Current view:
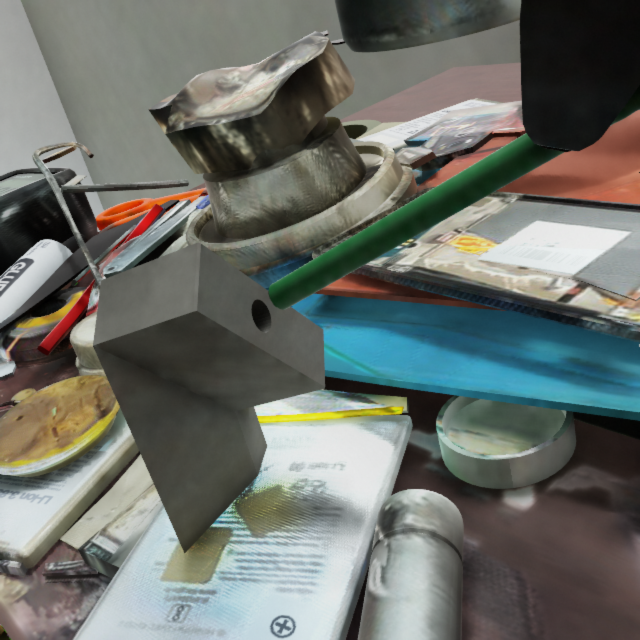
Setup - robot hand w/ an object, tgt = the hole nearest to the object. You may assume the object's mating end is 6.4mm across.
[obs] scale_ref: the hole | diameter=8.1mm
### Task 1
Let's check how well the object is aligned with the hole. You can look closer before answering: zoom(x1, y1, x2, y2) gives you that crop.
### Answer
zoom(180, 200, 410, 430)
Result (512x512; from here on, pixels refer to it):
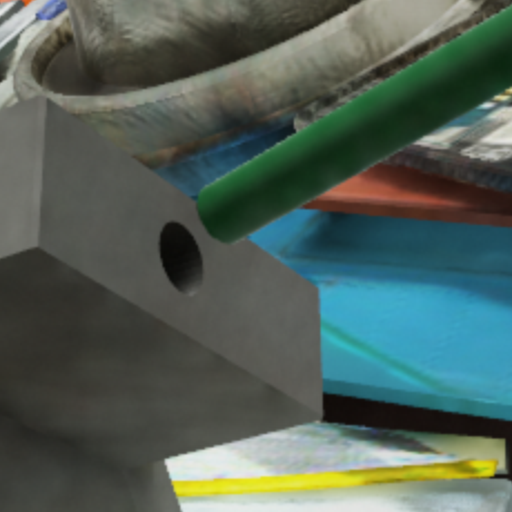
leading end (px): [215, 218]
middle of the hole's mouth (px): [181, 258]
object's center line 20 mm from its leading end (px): [370, 127]
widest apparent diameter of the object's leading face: 64 px
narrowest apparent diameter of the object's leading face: 34 px
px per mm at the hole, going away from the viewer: 4.9
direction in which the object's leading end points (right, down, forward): [-0.76, 0.41, 0.50]
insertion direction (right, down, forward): [-0.85, 0.26, 0.46]
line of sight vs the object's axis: 58 degrees
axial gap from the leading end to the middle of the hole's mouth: 9.4 mm
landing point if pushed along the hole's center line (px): [140, 242]

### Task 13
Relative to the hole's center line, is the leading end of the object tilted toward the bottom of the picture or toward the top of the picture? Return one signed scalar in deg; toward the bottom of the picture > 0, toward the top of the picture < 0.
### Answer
10

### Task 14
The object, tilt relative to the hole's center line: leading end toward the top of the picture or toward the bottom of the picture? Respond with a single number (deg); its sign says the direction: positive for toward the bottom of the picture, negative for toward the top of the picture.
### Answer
10

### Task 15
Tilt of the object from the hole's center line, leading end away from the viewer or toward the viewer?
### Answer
away

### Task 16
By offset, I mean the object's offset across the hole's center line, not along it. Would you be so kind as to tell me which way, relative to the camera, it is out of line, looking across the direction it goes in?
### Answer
Toward the camera

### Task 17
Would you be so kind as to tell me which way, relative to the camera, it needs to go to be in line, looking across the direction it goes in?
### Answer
Away from the camera
